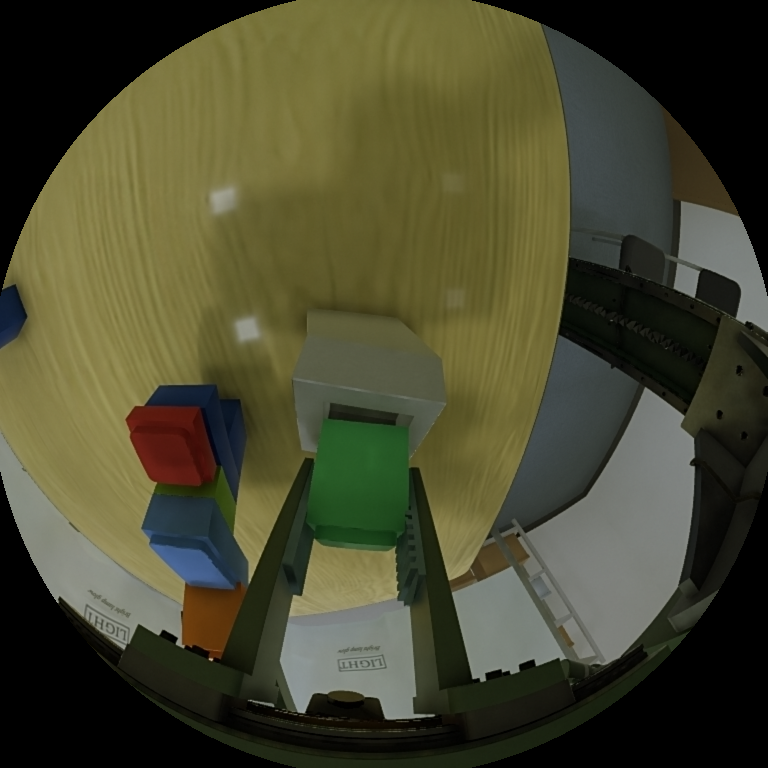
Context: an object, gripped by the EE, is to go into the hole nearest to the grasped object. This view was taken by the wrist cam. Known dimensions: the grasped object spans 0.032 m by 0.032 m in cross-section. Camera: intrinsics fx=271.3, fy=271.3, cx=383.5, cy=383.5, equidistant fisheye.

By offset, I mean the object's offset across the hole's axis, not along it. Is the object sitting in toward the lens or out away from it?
out
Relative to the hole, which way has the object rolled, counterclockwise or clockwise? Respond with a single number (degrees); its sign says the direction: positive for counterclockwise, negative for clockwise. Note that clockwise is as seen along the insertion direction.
+5
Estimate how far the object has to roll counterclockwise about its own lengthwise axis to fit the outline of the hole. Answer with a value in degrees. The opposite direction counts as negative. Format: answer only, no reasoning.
-5
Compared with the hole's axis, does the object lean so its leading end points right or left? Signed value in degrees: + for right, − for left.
-1
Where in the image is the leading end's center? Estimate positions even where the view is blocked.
[364, 442]
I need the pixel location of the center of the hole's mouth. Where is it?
[363, 431]
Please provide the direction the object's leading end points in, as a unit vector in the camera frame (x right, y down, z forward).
[0.05, -0.77, 0.64]
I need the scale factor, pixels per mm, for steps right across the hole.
2.4
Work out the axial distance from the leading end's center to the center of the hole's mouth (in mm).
3.3 mm
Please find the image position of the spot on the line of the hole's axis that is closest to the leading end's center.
[362, 438]
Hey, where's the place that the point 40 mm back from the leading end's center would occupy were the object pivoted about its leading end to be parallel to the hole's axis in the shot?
[354, 538]
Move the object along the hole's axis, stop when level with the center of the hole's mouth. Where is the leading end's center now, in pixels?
[364, 435]
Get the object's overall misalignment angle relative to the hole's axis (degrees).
1 deg
